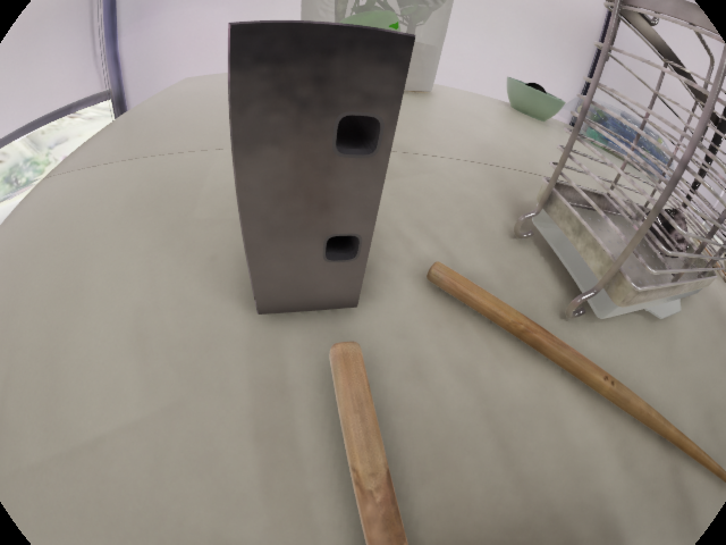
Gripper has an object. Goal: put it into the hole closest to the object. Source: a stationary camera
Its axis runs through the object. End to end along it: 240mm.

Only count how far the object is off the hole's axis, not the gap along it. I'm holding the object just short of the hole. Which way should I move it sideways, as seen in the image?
Right.

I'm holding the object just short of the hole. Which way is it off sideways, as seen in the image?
Left.

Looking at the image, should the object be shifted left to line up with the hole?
No

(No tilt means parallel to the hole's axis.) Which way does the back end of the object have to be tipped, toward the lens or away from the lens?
Toward the lens

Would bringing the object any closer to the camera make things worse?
No

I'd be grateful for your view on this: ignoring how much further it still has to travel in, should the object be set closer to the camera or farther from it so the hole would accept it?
closer

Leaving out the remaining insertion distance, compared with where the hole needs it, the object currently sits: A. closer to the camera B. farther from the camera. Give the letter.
B
